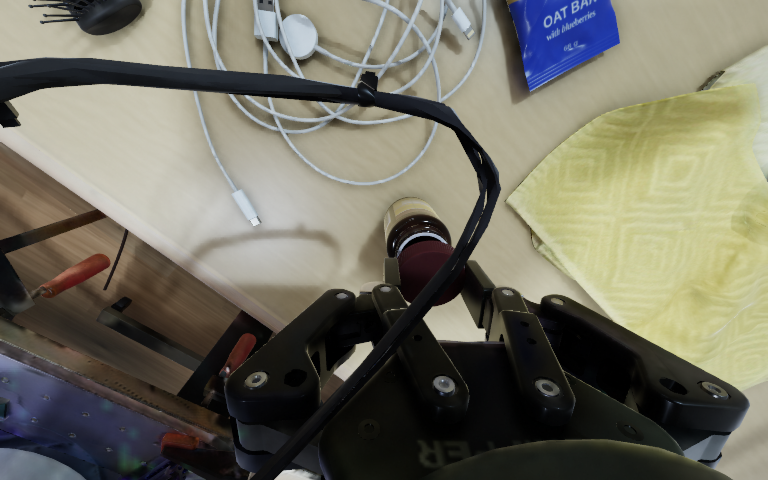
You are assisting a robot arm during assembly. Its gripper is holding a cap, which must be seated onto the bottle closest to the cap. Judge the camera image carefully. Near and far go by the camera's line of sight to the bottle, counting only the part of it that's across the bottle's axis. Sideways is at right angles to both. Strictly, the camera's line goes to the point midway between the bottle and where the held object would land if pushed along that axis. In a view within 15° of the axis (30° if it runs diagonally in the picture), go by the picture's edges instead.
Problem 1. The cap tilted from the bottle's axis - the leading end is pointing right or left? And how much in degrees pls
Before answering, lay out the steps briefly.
Leading end at (428, 269)
10 mm back along its center line: (430, 280)
If it were straight, that would be at (431, 277)
The difference has a component of 1.8 px left
At about 1.79 px/mm, that's 1.8 / 1.79 = 1.0 mm
Its tail end leans asin(1.0 / 10) = 6° that way, so its leading end points right
So: Right, 6°
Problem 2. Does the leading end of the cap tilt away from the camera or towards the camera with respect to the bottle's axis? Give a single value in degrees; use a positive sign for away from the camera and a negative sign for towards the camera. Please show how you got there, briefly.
If it were straight, the cap would be seen about 28° from end-on
It's seen about 38° from end-on
Its tail end leans 38 - 28 = 10° away from the camera, so its leading end points towards the camera
So: -10
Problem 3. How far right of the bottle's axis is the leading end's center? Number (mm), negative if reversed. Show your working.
Leading end at (428, 269), bottle at (424, 258)
Gap along the axis ≈ 15.3 mm
Pushed straight on, it lands at (423, 259)
Its miss has a component of 0.2 px left
Scale that way ≈ 1.57 px/mm
Offset = 0.2 / 1.57 = 0.1 mm
So: -0.1
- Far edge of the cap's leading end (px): (438, 294)
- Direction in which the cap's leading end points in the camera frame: [0.00, -0.53, 0.85]
